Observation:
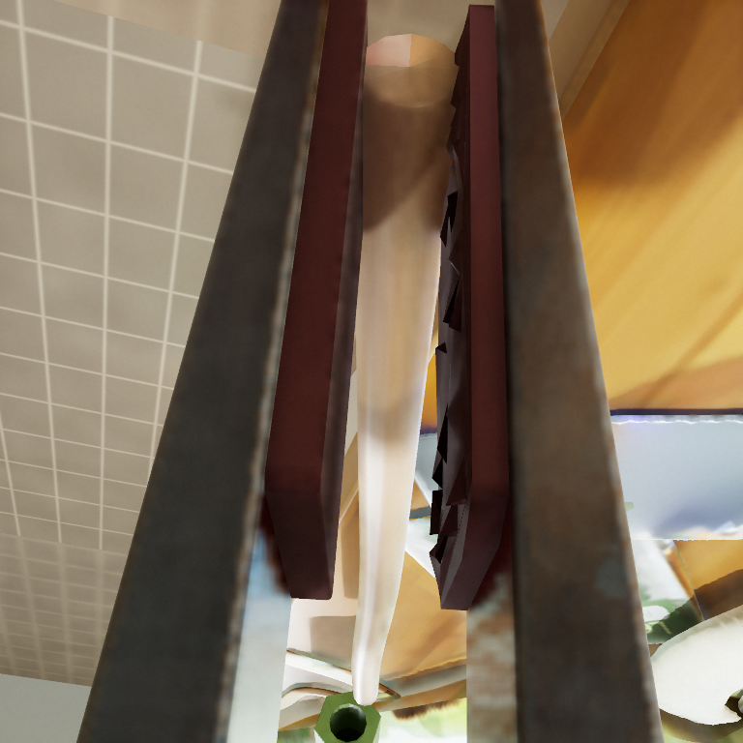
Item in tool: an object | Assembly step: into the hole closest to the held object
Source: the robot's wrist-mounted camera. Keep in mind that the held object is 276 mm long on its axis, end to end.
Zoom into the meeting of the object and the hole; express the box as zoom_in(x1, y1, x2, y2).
zoom_in(310, 603, 450, 743)
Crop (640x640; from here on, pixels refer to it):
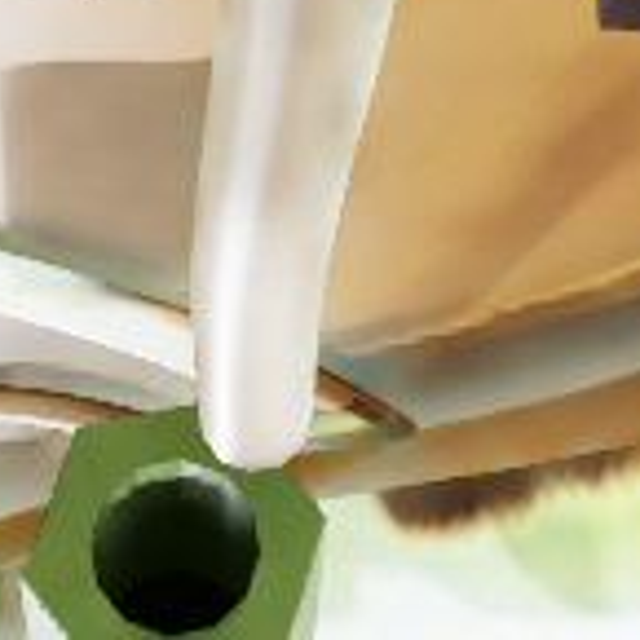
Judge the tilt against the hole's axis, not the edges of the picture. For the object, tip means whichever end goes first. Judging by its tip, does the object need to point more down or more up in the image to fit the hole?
down
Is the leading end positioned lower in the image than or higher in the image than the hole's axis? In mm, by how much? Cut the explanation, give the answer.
Higher, 4.7 mm
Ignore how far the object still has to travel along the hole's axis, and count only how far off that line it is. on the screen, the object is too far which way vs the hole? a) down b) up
b
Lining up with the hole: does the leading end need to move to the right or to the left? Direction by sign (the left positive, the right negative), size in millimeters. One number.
6.3
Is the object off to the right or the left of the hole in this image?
The right
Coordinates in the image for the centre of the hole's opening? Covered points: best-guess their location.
x=175, y=547
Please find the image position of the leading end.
x=254, y=411
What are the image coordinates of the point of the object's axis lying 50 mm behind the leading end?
x=263, y=277
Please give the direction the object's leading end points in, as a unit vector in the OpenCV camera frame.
[-0.02, 0.51, 0.86]
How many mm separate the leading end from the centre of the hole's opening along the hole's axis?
Hard to tell from nearly end-on: about 0 to 32 mm. A look from the side would help.
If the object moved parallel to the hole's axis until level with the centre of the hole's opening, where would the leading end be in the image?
x=250, y=489
